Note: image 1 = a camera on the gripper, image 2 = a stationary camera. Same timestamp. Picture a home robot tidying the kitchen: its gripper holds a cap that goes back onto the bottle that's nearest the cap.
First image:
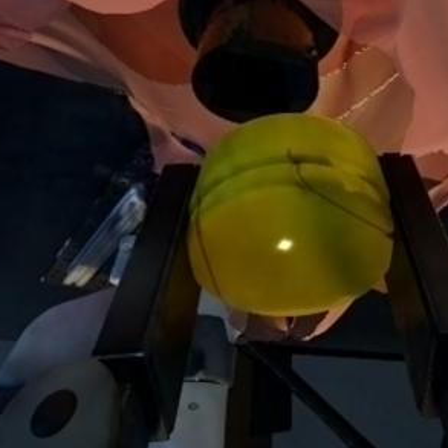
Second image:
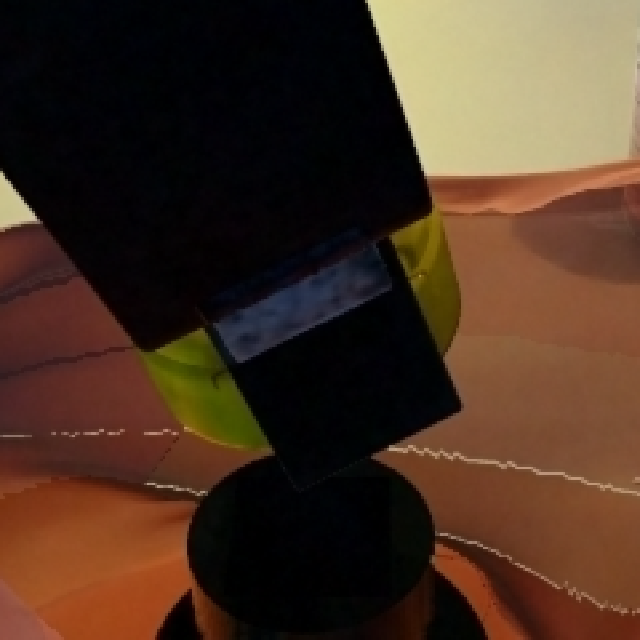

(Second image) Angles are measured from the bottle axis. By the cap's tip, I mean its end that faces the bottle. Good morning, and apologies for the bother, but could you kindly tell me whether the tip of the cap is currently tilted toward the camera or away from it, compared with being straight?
Away
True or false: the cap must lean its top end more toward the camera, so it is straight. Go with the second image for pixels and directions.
False
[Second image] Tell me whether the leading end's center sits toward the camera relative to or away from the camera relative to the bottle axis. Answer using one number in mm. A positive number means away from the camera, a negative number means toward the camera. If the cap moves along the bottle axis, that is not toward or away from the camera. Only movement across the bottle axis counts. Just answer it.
9.6
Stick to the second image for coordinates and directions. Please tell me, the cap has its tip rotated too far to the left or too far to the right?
Too far to the right.
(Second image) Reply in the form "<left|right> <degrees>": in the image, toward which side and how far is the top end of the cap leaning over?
left 14
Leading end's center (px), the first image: (291, 186)
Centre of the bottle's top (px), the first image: (256, 87)
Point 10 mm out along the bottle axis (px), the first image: (253, 118)
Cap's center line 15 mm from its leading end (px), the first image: (292, 247)
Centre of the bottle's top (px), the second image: (310, 534)
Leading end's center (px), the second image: (308, 330)
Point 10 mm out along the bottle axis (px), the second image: (307, 479)
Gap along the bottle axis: 26.5 mm
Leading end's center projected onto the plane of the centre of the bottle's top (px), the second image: (317, 481)
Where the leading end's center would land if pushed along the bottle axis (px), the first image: (291, 95)
